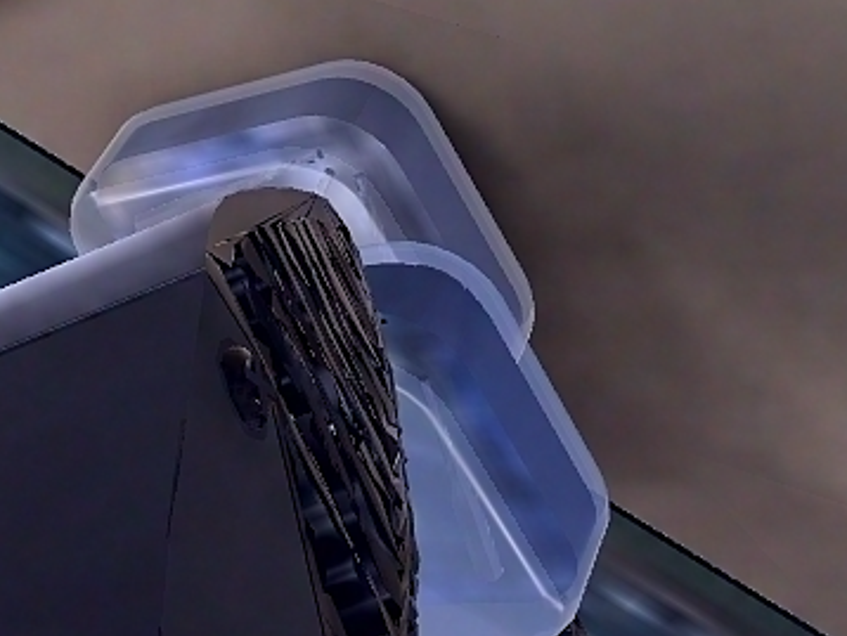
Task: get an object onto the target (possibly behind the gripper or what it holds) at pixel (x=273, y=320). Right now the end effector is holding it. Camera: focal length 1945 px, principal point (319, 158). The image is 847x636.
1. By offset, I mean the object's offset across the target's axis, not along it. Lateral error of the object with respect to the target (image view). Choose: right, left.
Right

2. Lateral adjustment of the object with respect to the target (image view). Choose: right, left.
Left

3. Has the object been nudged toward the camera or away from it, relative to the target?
Toward it
